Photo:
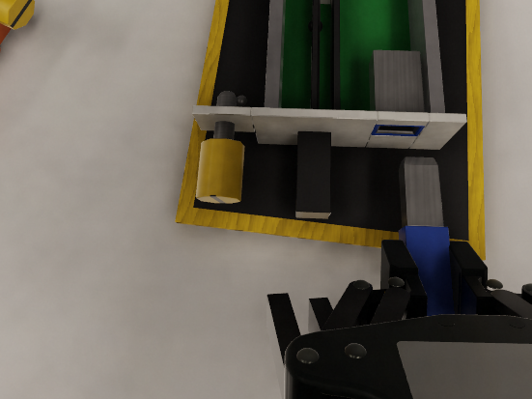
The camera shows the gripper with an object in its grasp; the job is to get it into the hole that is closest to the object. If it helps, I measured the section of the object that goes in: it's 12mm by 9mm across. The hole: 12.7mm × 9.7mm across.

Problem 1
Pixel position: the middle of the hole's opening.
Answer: (397, 130)
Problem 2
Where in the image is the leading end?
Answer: (417, 159)
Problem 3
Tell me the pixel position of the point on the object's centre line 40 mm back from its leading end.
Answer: (426, 284)
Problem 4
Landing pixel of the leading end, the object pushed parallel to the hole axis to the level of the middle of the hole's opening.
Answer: (415, 134)
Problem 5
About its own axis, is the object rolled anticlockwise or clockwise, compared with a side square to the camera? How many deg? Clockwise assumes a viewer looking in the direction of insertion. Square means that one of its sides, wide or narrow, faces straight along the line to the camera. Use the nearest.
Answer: clockwise, 13°
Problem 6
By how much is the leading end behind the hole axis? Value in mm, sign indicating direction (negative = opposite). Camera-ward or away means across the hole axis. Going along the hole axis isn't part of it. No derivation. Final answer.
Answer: 5.1
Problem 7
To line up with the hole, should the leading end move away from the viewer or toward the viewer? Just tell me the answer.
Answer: toward
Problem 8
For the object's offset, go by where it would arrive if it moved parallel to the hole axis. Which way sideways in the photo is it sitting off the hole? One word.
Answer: right
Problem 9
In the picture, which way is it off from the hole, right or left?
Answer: right
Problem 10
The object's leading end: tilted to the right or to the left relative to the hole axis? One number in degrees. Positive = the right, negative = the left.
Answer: -1
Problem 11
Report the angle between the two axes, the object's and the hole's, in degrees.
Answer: 1°
